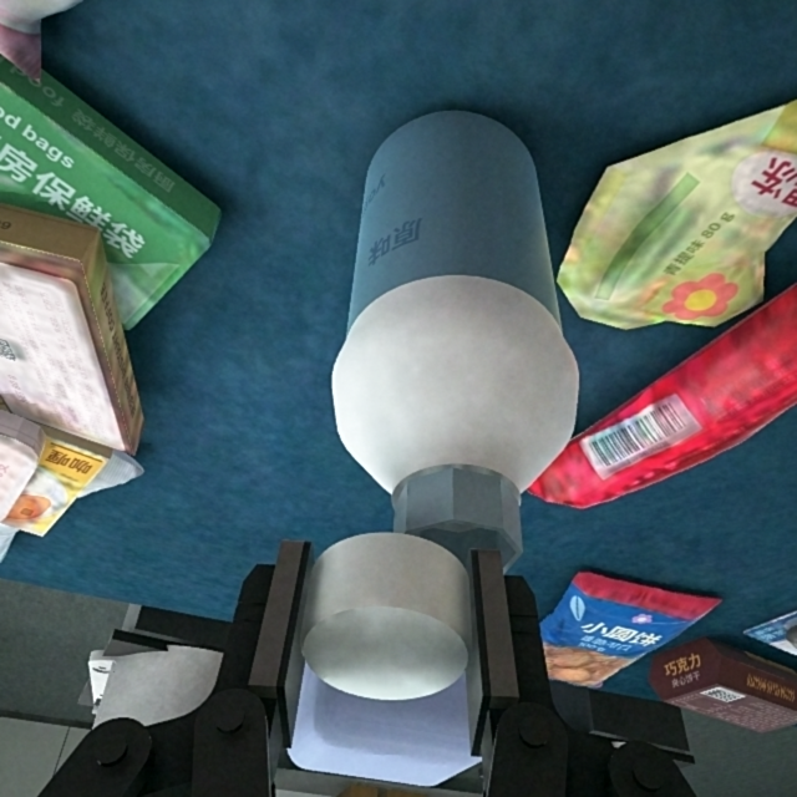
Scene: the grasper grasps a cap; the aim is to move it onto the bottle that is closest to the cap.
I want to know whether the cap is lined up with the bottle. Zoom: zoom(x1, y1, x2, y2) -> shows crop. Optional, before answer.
zoom(200, 330, 610, 740)
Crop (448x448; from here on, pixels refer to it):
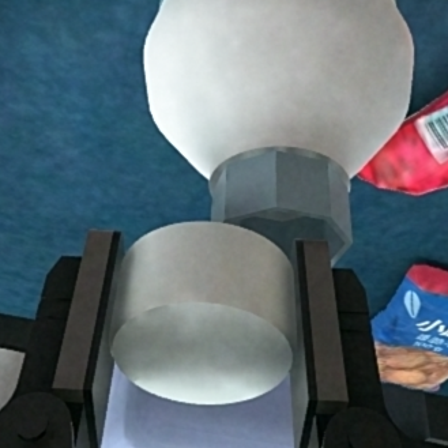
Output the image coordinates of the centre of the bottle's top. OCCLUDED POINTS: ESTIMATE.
[280, 244]
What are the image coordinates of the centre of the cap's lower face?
[207, 279]
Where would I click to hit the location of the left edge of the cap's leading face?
[120, 277]
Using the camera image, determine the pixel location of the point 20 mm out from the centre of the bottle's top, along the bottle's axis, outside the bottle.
[281, 335]
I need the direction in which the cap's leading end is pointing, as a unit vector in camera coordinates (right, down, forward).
[0.05, -0.61, 0.79]
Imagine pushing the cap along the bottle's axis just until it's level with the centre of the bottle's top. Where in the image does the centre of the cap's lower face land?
[209, 240]
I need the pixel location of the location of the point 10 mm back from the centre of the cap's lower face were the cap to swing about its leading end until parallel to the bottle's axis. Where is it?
[204, 326]
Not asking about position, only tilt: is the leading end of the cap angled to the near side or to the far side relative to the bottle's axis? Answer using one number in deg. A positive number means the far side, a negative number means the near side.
11
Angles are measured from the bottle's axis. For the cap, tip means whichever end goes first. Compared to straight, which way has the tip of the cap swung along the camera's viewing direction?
Away from the camera
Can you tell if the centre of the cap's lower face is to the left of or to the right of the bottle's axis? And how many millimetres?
15.2 mm left
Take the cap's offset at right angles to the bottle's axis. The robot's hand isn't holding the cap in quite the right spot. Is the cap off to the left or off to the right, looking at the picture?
It's off to the left.
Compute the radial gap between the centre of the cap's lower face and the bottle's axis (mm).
15.2
